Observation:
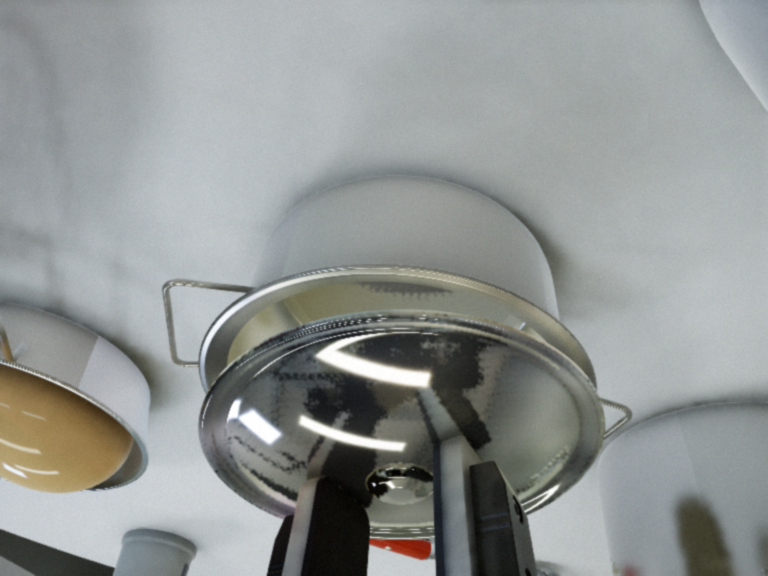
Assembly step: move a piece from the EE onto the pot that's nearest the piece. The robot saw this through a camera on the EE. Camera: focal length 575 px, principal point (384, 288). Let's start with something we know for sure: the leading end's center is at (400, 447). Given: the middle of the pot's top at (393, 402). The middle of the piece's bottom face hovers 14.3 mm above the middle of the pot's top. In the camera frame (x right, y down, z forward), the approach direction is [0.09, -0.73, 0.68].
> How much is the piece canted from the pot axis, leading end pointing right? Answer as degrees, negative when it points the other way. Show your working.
Leading end at (400, 447)
10 mm back along its center line: (401, 487)
If it were straight, that would be at (397, 489)
The difference has a component of 3.7 px right
At about 4.54 px/mm, that's 3.7 / 4.54 = 0.8 mm
Its rear end leans asin(0.8 / 10) = 5° that way, so its leading end points left
Final answer: -5
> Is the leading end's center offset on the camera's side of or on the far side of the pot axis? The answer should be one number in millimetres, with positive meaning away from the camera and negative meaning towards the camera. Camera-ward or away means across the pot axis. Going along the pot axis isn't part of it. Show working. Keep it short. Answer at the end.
Leading end at (400, 447), pot at (393, 402)
Gap along the axis ≈ 14.3 mm
Pushed straight on, it lands at (404, 395)
Its miss has a component of 7.8 px towards the camera
Scale that way ≈ 2.15 px/mm
Offset = 7.8 / 2.15 = 3.6 mm
Final answer: -3.6
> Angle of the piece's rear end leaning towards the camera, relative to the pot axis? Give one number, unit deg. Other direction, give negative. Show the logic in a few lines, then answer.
If it were straight, the piece would be seen about 62° from end-on
It's seen about 58° from end-on
Its rear end leans 62 - 58 = 4° towards the camera, so its leading end points away from the camera
Final answer: 4
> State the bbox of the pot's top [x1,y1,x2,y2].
[199, 264, 596, 487]
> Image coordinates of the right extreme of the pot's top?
(590, 419)
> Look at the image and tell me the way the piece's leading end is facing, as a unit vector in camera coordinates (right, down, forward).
[0.00, -0.68, 0.74]
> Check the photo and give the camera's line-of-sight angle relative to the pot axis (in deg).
58°
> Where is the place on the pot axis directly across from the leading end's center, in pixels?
(388, 453)
